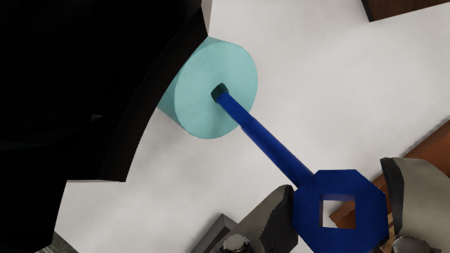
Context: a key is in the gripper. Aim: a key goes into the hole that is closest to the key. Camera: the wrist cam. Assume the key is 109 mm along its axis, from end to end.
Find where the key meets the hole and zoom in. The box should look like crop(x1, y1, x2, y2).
crop(180, 50, 280, 150)
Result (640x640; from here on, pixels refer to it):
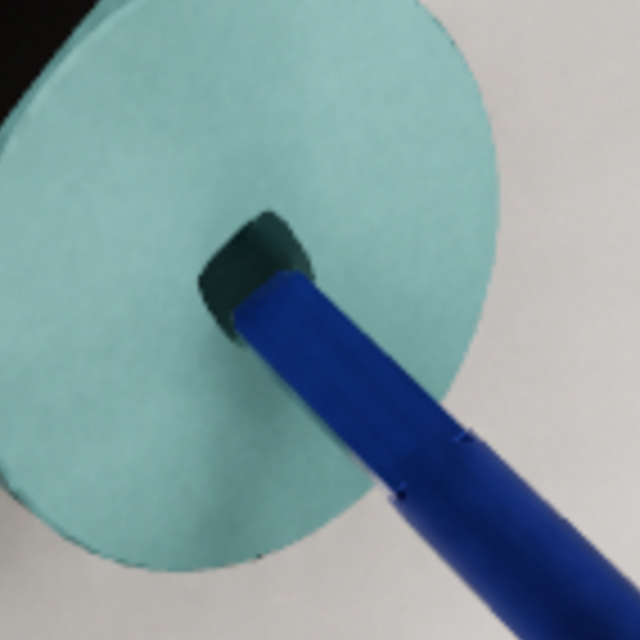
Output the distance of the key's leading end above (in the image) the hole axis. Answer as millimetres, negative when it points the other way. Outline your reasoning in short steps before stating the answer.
Leading end at (269, 308), hole at (257, 280)
Gap along the axis ≈ 3.2 mm
Pushed straight in, it lands at (250, 298)
Its miss has a component of 19.5 px down in the image
Scale that way ≈ 10.73 px/mm
Offset = 19.5 / 10.73 = 1.8 mm
Final answer: -1.8
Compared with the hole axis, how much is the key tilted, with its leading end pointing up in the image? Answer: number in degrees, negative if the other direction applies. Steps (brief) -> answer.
Leading end at (269, 308)
30 mm back along its center line: (449, 487)
If it were straight, that would be at (478, 421)
The difference has a component of 73.1 px down in the image
At about 12.27 px/mm, that's 73.1 / 12.27 = 6.0 mm
Its back end leans asin(6.0 / 30) = 12° that way, so its leading end points up in the image
Final answer: 12
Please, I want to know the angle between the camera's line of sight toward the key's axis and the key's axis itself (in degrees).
44
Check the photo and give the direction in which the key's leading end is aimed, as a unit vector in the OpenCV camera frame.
[-0.50, -0.55, 0.67]
